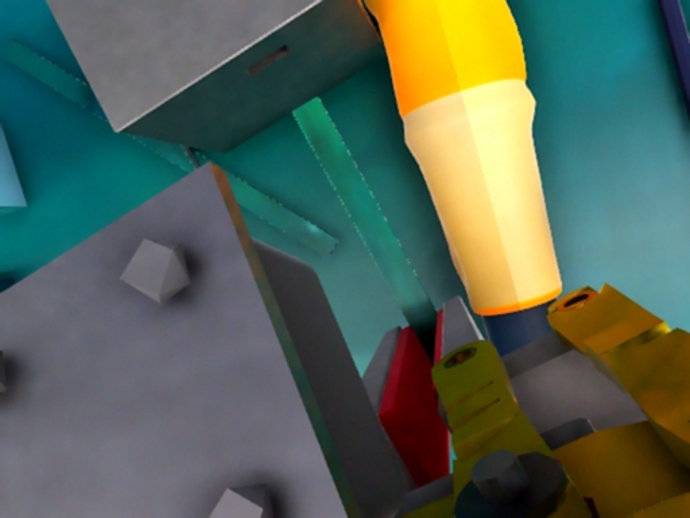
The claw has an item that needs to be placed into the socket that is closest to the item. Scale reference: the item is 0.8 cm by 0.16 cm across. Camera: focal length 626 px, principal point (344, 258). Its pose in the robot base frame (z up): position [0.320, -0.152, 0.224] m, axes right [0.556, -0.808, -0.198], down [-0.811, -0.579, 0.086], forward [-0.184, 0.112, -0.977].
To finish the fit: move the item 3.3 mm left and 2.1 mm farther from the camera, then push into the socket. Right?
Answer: Not yet. Twist the item 4.4° counterclockwise, as seen from its back end. Then make that move, and slide it straight in.
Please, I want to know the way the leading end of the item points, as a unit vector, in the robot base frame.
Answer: [0.44, 0.90, 0.00]
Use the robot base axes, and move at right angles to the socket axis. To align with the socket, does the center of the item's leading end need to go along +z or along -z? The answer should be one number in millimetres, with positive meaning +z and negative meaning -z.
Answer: -1.5
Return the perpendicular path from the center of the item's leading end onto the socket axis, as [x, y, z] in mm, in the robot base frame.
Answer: [-3.3, 1.6, -1.5]
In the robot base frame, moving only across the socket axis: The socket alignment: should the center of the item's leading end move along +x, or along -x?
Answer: -x
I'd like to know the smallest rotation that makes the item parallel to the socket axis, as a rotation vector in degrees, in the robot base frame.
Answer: [0, 0, -1]
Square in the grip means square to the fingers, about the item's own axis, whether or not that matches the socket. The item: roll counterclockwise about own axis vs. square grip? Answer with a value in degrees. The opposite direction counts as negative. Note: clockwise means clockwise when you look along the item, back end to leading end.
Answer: -5.2
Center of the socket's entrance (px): (268, 61)
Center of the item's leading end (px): (305, 104)
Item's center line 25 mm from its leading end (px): (350, 186)
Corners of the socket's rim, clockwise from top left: (243, 71), (285, 44), (292, 50), (252, 76)
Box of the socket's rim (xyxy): [243, 44, 292, 76]
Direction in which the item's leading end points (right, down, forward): [-0.48, -0.88, 0.02]
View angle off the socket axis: 70.4°
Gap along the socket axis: 15.7 mm
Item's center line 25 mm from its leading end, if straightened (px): (349, 187)
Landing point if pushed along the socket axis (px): (277, 52)
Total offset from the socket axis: 4.0 mm
